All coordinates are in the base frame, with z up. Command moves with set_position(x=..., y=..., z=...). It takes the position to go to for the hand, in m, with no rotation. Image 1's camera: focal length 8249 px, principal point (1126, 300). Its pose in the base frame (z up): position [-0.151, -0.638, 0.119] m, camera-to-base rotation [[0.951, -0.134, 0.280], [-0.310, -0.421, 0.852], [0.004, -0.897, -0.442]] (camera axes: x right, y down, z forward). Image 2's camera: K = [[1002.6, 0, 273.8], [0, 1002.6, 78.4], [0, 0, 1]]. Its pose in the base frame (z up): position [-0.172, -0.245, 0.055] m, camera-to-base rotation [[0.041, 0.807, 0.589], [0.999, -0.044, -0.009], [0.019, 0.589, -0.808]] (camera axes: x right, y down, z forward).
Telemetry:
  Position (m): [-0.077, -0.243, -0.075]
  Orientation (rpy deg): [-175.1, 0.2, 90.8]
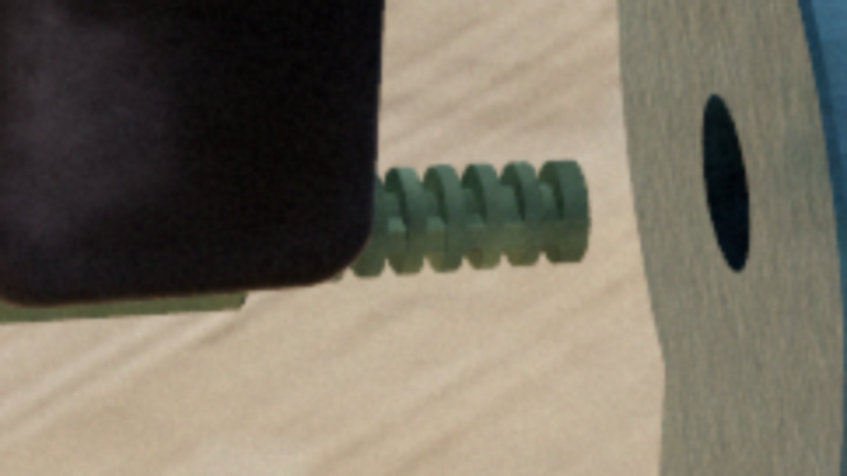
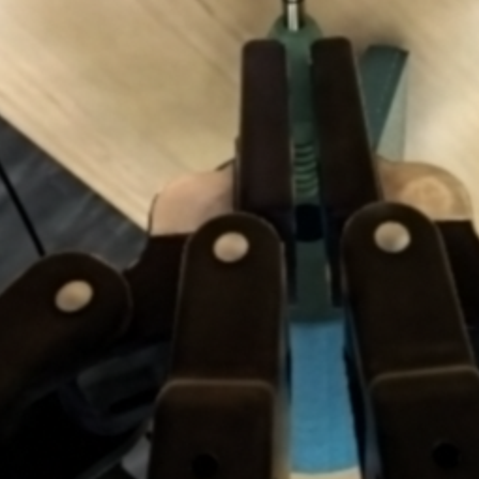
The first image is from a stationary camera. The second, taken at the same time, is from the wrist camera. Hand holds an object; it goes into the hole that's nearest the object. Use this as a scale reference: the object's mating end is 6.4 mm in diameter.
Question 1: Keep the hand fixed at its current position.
set_position(x=-0.077, y=-0.243, z=-0.075)

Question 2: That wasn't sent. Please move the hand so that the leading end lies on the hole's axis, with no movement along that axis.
set_position(x=-0.077, y=-0.243, z=-0.075)
